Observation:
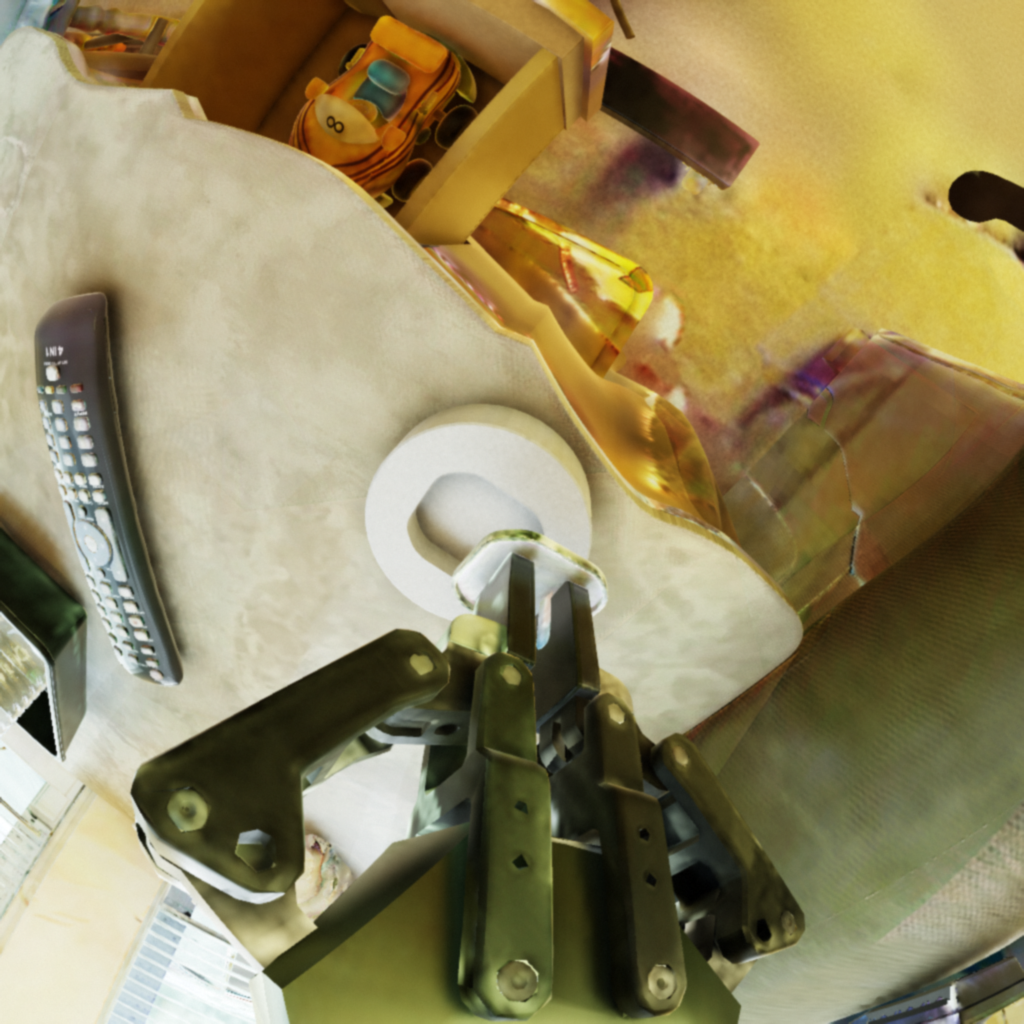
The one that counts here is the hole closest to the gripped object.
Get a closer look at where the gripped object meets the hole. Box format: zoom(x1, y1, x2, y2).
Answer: zoom(300, 380, 790, 870)
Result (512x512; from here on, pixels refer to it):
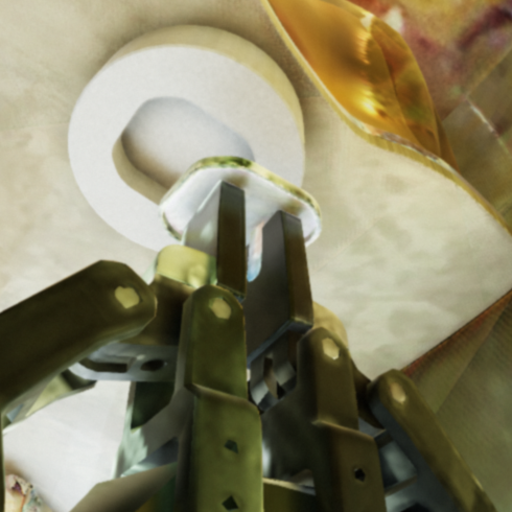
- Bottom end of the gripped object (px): [240, 214]
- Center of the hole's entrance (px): [182, 162]
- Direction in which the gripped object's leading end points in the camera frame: [0.10, -0.63, 0.77]
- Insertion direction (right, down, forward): [0.11, -0.44, 0.89]
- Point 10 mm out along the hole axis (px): [176, 178]
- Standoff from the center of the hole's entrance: 0.0285 m
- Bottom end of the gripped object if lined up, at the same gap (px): [164, 212]
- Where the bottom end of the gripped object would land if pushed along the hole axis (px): [247, 162]

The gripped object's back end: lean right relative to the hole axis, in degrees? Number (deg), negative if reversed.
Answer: 3

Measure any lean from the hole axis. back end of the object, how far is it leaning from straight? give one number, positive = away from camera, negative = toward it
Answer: +13°

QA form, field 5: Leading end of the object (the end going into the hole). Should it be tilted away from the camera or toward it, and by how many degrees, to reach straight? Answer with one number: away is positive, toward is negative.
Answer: 13°

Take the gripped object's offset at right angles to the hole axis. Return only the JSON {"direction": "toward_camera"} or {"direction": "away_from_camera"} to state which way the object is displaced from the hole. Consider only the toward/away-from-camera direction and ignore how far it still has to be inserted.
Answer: {"direction": "toward_camera"}
